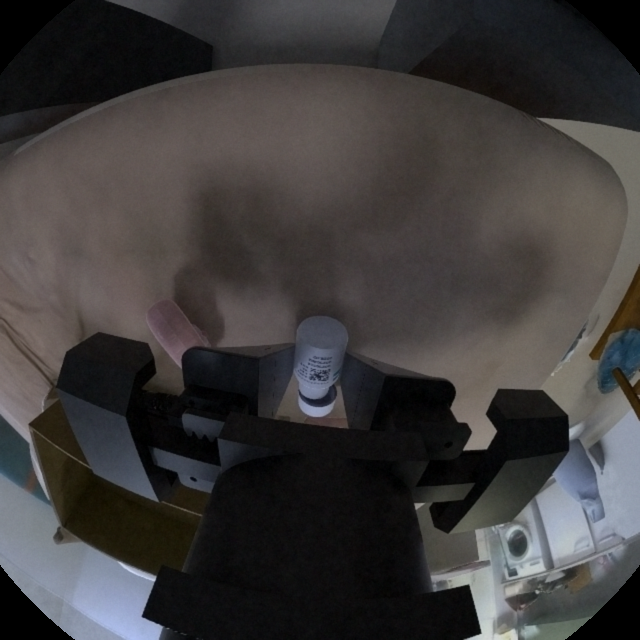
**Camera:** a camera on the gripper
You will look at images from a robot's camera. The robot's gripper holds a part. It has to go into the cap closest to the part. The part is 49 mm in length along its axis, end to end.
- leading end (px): (313, 386)
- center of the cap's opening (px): (317, 391)
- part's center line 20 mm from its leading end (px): (317, 366)
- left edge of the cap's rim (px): (301, 388)
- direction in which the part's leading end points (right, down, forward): [-0.12, 0.77, 0.63]
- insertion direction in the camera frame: [-0.10, 0.78, 0.61]
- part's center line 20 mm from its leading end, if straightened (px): (316, 365)
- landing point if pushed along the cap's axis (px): (313, 387)
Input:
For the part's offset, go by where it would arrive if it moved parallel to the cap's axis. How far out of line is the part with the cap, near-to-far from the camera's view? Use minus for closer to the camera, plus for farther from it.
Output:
+2.2 mm
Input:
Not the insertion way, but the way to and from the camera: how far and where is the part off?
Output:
2.2 mm too far from the camera
